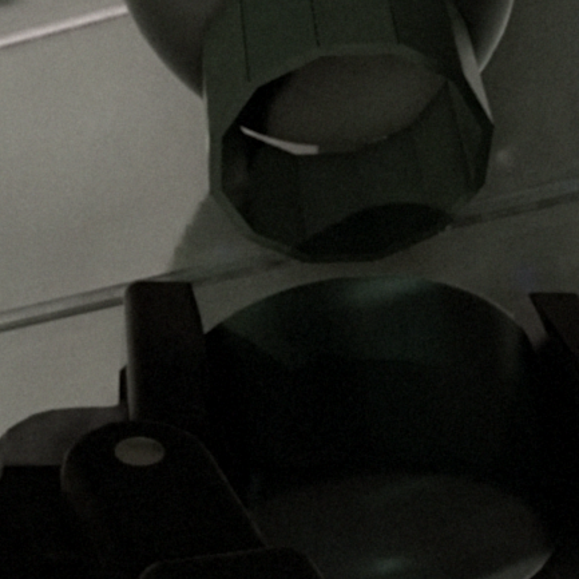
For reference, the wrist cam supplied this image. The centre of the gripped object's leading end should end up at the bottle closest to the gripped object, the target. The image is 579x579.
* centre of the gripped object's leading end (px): [354, 368]
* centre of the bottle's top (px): [349, 160]
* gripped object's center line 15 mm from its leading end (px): [369, 486]
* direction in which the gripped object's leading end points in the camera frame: [-0.02, -0.78, 0.62]
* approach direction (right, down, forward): [-0.02, -0.70, 0.71]
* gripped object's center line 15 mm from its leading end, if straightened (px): [371, 476]
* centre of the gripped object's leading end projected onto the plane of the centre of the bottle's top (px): [331, 226]

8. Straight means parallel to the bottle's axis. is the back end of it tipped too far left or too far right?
left

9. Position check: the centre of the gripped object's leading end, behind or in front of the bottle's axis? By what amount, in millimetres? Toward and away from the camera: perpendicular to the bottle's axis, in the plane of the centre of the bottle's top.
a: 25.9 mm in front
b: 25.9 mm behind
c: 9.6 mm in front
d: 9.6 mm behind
d

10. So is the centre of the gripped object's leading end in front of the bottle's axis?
no

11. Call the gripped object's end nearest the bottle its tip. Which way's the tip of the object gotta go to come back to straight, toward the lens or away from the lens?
Away
